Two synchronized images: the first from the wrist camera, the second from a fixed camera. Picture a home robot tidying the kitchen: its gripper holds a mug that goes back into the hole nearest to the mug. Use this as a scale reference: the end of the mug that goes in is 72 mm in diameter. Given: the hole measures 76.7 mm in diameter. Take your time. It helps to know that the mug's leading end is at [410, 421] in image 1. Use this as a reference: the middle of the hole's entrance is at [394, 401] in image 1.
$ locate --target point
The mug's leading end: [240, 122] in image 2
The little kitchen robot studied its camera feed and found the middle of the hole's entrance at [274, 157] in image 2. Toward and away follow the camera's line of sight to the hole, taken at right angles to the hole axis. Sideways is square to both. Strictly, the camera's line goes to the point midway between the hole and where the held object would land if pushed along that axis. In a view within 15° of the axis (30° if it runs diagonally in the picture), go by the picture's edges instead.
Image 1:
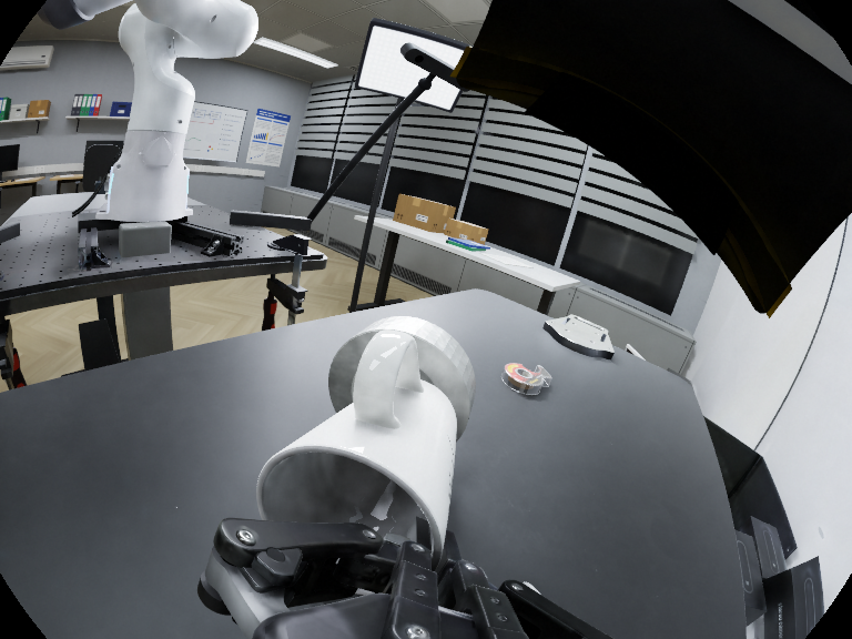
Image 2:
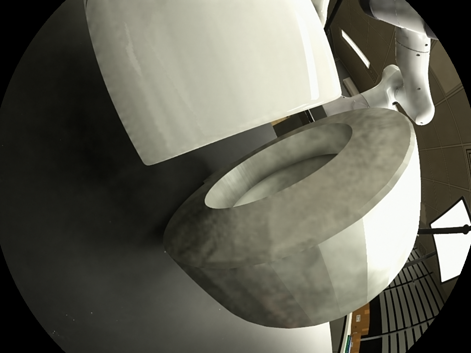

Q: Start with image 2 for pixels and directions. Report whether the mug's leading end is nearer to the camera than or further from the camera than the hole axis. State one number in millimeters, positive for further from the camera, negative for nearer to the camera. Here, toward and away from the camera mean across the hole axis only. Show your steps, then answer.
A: Image 2: leading end at [240, 122], hole at [274, 157]
Image 1: leading end at [410, 421], hole at [394, 401]
Let g be the gap along the axis, d the offset away from image 2's camera, and s the offset to the right in image 2
s ≈ -4.9 mm
In image 2 it looks 16.2 mm out along the axis: 0.98 g + 0.22 d + 0.01 s = 16.2
In image 1 it looks 18.4 mm across the axis (right is positive): -0.78 d - 0.62 s = 18.4
Solving: g = 21.0 mm, d = -19.7 mm
=> -19.7
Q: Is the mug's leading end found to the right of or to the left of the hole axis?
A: left
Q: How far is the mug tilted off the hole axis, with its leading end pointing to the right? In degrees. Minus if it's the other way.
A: -10
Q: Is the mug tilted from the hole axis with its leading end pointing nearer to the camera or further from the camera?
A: further
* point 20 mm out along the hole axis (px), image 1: [385, 414]
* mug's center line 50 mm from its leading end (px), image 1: [391, 452]
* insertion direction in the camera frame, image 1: [0.26, -0.28, 0.92]
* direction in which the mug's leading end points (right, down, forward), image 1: [0.19, -0.10, 0.98]
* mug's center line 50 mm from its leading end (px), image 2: [193, 10]
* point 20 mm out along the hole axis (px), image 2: [253, 120]
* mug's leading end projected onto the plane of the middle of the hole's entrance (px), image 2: [269, 173]
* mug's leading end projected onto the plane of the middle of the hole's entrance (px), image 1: [418, 407]
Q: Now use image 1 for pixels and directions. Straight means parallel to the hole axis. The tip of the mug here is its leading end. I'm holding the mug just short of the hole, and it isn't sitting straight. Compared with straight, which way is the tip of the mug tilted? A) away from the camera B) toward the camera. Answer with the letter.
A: A
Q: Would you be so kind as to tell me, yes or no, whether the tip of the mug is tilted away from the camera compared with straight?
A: Yes
